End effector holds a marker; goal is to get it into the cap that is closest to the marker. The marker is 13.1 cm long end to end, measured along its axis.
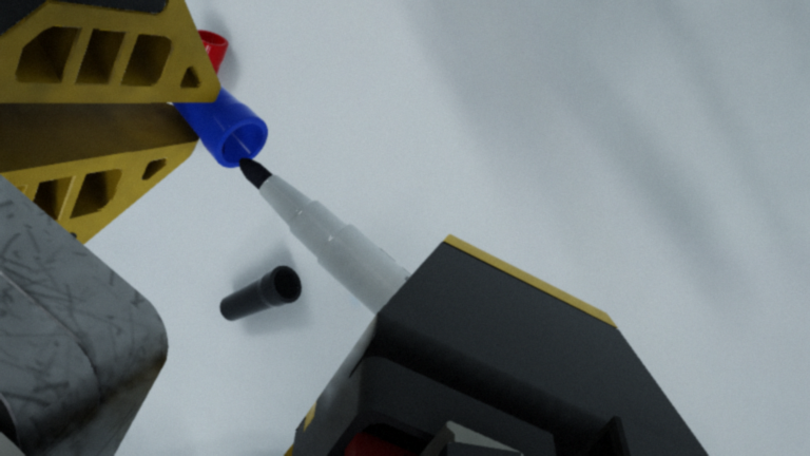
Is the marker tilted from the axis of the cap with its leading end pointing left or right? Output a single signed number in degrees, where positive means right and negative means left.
-5
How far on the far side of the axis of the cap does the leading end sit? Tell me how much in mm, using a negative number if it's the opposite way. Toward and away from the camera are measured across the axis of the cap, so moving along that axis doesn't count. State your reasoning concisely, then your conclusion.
Leading end at (240, 159), cap at (242, 143)
Gap along the axis ≈ 2.8 mm
Pushed straight in, it lands at (233, 152)
Its miss has a component of 0.2 px farther from the camera
Scale that way ≈ 2.78 px/mm
Offset = 0.2 / 2.78 = 0.1 mm
Answer: 0.1
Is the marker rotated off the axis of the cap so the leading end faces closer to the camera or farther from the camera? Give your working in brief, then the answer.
Leading end at (240, 159)
30 mm back along its center line: (338, 246)
If it were straight, that would be at (320, 245)
The difference has a component of 16.3 px farther from the camera
At about 2.29 px/mm, that's 16.3 / 2.29 = 7.1 mm
Its tail end leans asin(7.1 / 30) = 14° that way, so its leading end points closer to the camera
Answer: Closer
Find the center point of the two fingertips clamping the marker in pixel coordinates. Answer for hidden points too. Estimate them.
(436, 313)
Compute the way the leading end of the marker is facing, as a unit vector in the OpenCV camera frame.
[-0.74, -0.64, 0.21]
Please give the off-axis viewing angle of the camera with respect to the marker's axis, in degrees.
67
